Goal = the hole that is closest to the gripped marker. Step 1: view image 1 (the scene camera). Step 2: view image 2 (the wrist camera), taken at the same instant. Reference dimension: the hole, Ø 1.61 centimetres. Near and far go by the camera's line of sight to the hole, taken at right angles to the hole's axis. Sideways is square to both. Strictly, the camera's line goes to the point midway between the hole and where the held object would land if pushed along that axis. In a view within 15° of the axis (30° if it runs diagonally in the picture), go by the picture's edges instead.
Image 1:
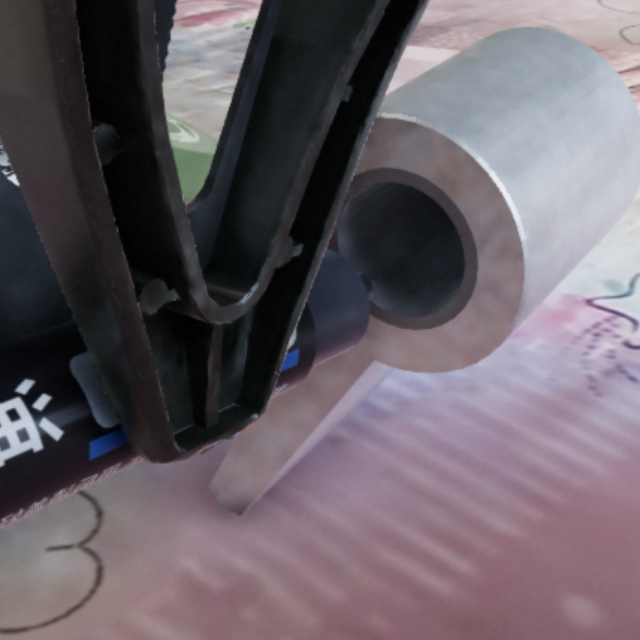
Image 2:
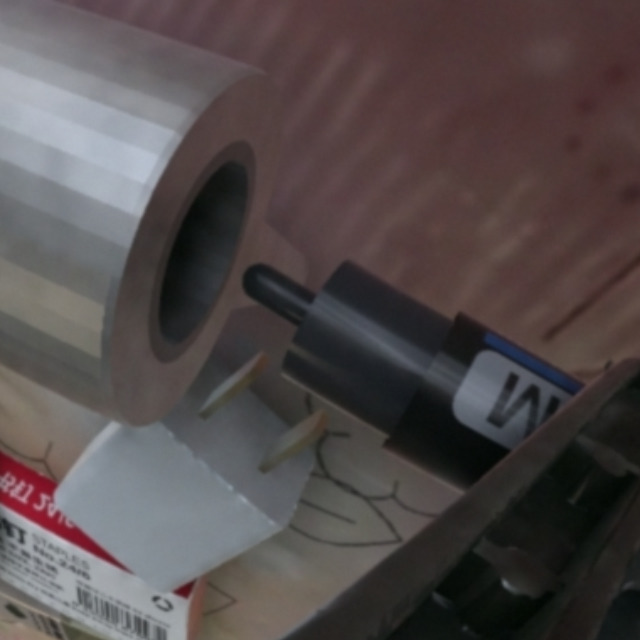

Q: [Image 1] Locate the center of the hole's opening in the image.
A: (399, 251)
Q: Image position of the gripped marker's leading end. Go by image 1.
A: (367, 283)
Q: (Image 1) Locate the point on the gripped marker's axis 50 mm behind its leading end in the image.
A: (15, 429)
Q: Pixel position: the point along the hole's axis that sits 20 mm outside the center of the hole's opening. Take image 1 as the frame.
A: (308, 323)
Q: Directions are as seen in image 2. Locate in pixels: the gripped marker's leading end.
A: (244, 272)
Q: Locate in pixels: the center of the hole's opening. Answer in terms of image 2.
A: (205, 253)
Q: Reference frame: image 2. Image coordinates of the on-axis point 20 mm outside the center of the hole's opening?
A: (430, 339)
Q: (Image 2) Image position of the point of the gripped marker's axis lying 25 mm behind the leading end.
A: (489, 417)
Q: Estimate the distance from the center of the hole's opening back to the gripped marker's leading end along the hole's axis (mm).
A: 2.6 mm
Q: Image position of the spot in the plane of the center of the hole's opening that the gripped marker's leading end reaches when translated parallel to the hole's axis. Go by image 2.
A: (218, 261)
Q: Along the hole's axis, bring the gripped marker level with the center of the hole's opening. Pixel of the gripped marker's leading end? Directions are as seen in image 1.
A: (378, 274)
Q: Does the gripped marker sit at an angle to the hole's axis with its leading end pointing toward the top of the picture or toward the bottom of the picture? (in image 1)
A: Down
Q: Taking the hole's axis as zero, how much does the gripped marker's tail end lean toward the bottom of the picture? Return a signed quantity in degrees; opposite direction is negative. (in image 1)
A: -10
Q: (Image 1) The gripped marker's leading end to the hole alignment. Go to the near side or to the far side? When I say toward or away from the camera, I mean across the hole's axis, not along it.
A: Near side
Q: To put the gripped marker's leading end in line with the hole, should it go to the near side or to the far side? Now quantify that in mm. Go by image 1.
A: Near side, 4.4 mm
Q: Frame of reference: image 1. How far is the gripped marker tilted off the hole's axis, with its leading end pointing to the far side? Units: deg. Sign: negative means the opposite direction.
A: -1
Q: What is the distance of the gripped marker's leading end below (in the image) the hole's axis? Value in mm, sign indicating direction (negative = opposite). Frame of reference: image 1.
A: 0.6
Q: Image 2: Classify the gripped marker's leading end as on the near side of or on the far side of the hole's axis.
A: Far side
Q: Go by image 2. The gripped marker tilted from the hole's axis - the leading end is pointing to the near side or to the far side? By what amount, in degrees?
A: Far side, 1°
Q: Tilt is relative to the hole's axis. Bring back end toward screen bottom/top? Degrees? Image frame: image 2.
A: Toward screen top, 10°
